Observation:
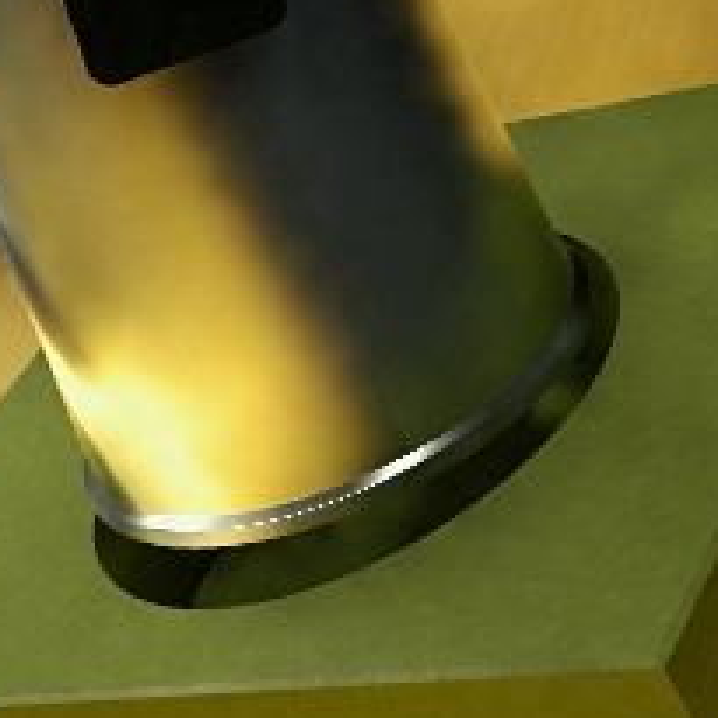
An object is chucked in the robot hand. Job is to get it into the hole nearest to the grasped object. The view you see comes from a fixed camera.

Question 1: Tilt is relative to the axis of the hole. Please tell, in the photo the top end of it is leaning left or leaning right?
right

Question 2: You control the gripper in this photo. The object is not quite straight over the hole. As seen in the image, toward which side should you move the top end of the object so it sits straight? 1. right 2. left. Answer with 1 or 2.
2

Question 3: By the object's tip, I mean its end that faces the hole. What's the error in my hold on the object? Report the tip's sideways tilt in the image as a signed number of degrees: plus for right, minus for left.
-5°
